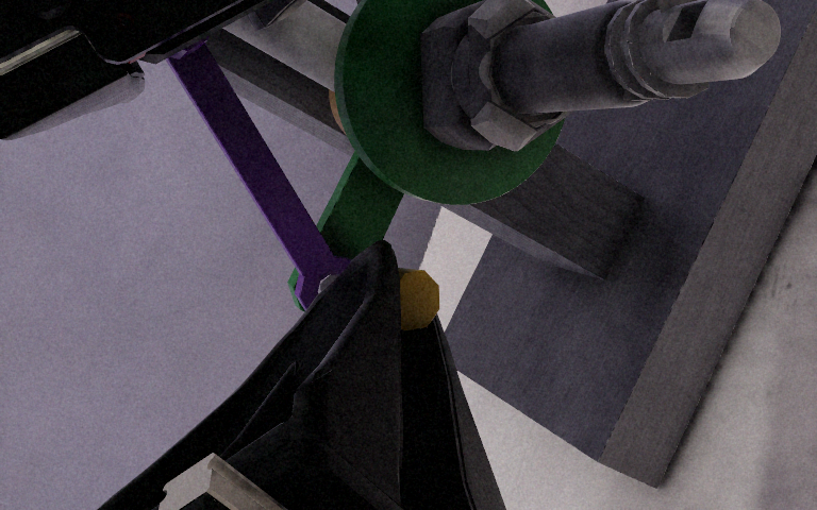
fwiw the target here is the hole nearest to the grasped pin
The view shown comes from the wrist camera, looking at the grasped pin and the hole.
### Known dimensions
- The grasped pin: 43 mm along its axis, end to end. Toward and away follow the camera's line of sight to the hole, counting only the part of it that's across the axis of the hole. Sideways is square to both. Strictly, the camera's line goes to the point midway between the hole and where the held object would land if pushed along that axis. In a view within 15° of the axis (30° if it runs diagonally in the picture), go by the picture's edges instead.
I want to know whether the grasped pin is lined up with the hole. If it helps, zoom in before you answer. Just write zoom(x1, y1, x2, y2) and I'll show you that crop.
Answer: zoom(280, 240, 390, 350)
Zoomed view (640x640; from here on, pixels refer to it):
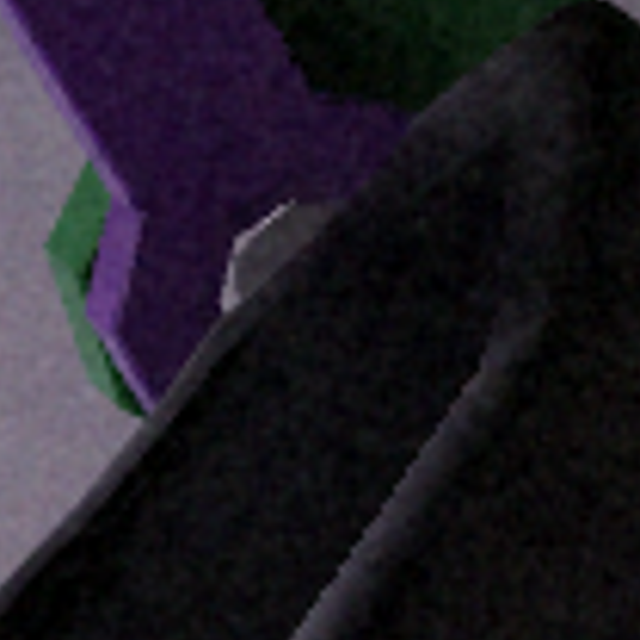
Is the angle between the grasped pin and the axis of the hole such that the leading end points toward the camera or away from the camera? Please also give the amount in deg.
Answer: Unclear from this view: somewhere between 19° toward and 12° away. I'd look again from closer, or from another side.
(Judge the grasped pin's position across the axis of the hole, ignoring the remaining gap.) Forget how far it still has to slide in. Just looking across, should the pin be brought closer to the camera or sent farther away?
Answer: farther away
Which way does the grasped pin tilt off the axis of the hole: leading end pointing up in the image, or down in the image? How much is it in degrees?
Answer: Unclear from this view: somewhere between 10° up and 21° down. I'd look again from closer, or from another side.
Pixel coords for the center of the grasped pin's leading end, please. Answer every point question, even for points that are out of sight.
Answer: (256, 270)
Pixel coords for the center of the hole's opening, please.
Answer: (311, 291)
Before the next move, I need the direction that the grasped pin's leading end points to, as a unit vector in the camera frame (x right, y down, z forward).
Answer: [-0.56, -0.04, 0.83]
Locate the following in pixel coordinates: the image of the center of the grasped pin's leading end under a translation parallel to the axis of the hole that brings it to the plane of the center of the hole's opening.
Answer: (234, 257)
